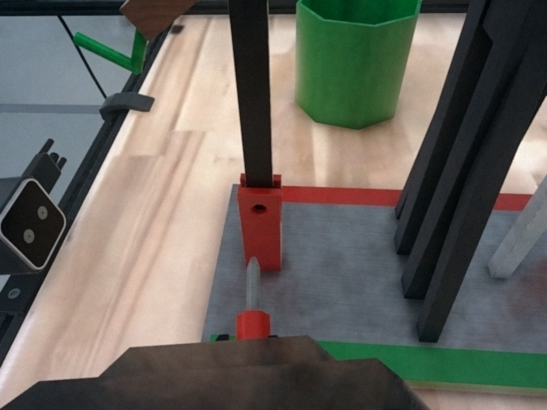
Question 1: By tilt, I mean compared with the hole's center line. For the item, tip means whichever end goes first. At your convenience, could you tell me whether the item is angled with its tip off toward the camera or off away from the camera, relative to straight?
Away

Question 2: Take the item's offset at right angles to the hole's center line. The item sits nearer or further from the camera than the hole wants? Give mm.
Further, 3 mm.

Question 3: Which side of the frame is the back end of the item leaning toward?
Right

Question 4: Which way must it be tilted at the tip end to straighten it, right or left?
right
